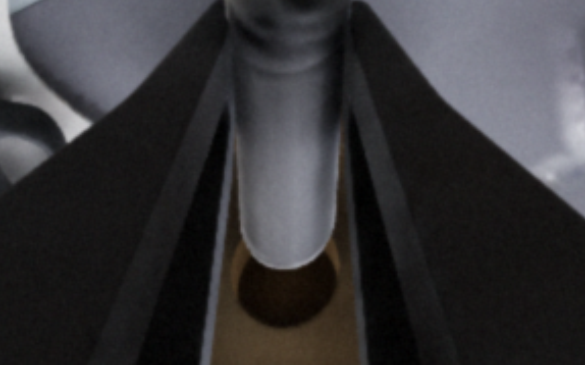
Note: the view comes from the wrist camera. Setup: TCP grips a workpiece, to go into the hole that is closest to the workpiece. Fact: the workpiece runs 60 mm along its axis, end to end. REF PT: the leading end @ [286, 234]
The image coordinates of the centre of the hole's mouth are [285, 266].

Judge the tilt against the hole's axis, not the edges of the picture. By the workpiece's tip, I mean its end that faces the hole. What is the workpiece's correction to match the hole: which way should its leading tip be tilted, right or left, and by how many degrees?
Right, 3.4 degrees
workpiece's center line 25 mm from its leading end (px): [285, 136]

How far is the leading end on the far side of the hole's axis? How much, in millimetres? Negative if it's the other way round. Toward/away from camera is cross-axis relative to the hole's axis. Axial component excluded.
3.7

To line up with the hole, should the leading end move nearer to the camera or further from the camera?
nearer
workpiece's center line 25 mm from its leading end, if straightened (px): [280, 178]
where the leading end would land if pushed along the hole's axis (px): [287, 244]

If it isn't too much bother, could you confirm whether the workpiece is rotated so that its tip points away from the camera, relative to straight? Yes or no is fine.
No

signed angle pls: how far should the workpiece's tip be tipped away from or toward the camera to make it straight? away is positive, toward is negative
+16.0°
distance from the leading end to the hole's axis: 3.7 mm
